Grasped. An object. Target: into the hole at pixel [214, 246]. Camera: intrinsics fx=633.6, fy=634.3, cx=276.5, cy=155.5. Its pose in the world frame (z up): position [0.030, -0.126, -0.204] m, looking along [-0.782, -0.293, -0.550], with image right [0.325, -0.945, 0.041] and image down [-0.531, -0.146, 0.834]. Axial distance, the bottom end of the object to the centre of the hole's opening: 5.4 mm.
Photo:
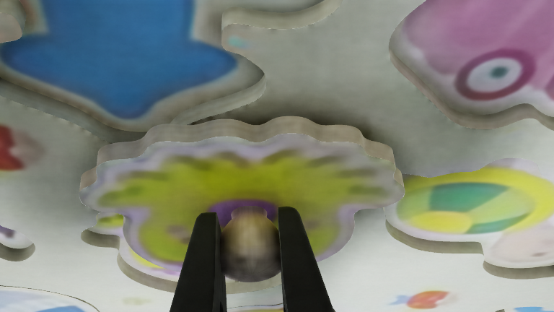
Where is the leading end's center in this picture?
(243, 198)
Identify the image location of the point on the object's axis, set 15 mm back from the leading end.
(246, 270)
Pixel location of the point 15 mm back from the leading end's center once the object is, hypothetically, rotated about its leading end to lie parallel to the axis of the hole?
(244, 270)
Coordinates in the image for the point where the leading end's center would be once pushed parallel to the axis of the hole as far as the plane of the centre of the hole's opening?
(243, 174)
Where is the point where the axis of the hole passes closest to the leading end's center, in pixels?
(214, 267)
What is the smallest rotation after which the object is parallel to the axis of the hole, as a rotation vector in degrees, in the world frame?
[-1, 0, 0]
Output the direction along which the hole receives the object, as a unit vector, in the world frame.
[0.00, 0.00, -1.00]
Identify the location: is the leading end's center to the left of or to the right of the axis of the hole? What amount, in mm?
Right, 6.2 mm
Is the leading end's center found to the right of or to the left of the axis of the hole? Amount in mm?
Right, 6.2 mm
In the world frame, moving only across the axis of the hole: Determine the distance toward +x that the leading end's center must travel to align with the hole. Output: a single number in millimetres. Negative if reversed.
-33.4
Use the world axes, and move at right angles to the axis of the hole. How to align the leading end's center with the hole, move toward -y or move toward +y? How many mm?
-y, 2.7 mm
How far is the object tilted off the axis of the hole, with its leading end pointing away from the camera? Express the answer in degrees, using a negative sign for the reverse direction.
0
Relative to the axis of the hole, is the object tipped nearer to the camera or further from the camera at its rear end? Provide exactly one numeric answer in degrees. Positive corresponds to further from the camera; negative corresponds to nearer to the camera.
0
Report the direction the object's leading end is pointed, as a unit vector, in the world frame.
[-0.01, 0.02, -1.00]
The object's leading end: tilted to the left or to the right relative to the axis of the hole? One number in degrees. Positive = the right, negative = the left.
-1
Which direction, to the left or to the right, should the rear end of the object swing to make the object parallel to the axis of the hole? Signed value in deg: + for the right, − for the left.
-1
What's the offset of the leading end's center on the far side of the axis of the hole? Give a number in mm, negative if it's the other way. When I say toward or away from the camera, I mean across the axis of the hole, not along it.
-32.9
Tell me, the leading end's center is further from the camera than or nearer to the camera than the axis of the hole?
Nearer
